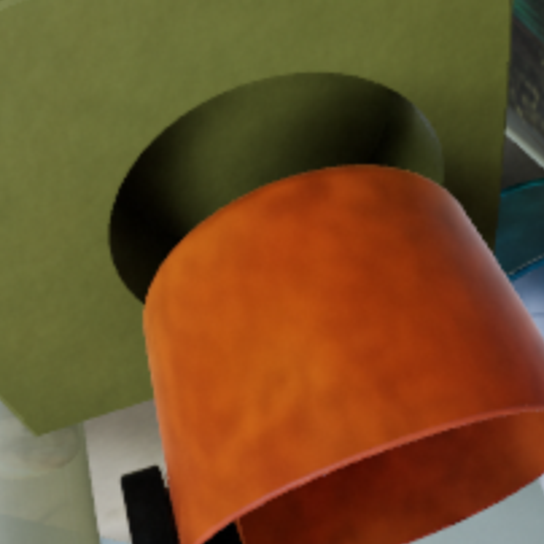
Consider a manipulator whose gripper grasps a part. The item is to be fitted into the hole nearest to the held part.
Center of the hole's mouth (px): x=283, y=219
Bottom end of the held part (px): x=303, y=271
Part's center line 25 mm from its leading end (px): x=346, y=380
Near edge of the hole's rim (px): x=228, y=89
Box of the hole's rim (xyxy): [108, 72, 443, 330]
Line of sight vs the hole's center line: 47°
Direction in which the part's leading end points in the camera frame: [-0.27, -0.84, 0.47]
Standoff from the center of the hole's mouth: 11.5 mm
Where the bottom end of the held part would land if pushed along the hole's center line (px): x=287, y=231

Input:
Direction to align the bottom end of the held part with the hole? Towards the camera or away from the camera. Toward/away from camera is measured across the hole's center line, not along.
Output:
Towards

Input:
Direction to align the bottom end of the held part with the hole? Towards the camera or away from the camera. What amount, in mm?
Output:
3.6 mm towards

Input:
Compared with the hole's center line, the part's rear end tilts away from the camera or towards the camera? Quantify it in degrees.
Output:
6° away

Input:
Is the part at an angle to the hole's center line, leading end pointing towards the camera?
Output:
Yes
